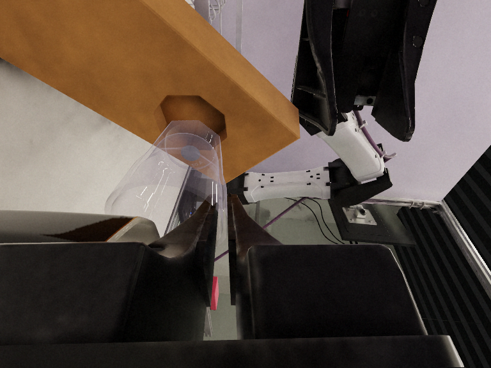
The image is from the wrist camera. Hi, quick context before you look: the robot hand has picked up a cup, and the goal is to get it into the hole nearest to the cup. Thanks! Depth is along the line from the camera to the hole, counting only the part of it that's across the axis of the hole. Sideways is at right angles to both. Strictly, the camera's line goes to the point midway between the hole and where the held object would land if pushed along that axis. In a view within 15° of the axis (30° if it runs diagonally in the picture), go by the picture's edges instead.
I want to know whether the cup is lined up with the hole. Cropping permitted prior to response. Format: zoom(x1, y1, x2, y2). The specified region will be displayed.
zoom(70, 40, 330, 300)
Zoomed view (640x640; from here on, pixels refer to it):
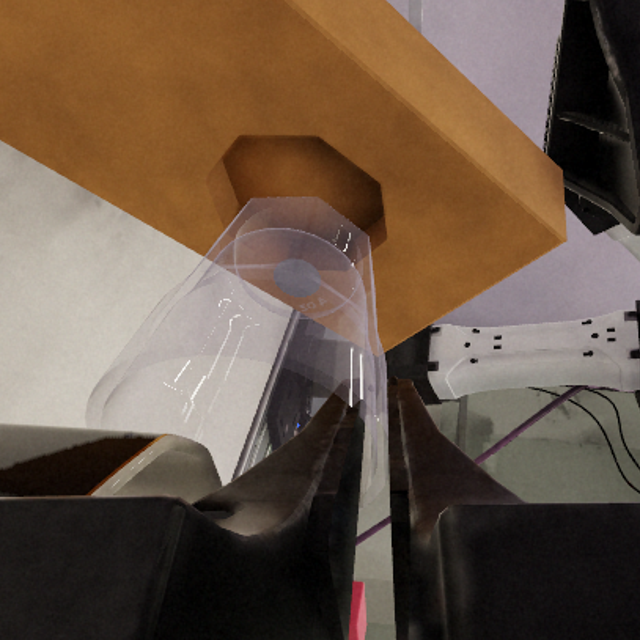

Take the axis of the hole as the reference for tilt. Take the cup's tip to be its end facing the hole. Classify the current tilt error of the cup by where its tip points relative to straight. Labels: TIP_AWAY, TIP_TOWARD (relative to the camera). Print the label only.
TIP_AWAY

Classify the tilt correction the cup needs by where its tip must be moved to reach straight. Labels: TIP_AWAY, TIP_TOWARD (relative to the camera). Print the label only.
TIP_TOWARD

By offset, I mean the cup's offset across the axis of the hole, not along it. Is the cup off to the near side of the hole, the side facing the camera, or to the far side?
far

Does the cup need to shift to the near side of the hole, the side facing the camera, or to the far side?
near

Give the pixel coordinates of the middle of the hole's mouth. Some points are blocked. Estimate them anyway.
(299, 210)

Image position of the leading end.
(298, 262)

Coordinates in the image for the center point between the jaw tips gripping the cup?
(376, 374)

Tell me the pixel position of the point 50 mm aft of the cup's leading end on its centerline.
(264, 381)

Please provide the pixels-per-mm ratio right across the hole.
3.6

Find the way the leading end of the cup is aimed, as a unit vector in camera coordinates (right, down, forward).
[0.01, -0.68, 0.73]

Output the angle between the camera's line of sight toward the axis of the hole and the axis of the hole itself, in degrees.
44°

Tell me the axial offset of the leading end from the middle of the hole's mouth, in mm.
7 mm

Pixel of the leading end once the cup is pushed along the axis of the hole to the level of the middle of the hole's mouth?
(303, 245)

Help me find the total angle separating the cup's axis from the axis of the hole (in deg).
12°
